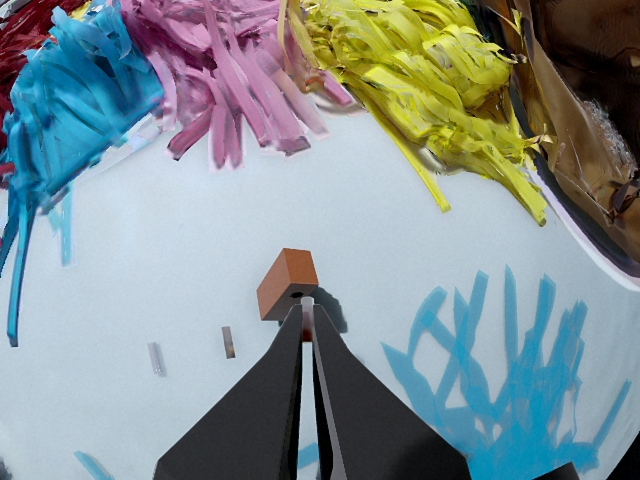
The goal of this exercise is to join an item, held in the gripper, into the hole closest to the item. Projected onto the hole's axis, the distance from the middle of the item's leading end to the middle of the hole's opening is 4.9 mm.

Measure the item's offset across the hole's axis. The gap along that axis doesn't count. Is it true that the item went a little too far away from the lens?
No
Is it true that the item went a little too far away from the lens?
No
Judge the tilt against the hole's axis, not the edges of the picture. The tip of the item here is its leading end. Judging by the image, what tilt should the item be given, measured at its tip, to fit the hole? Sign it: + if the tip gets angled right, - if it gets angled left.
-12°
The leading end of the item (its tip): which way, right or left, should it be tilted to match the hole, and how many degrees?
Left, 12°
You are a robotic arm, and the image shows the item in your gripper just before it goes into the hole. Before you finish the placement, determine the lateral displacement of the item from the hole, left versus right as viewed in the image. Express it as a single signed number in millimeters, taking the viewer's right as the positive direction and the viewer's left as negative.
+3.7 mm
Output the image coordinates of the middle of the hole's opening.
[296, 295]
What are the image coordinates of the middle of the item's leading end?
[307, 299]
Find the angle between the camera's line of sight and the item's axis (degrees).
65°
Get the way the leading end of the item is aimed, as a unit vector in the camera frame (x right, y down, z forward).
[-0.02, -0.81, 0.59]
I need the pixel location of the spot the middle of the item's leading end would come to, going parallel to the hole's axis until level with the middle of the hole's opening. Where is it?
[304, 287]
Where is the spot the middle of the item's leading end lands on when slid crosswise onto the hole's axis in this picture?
[299, 306]
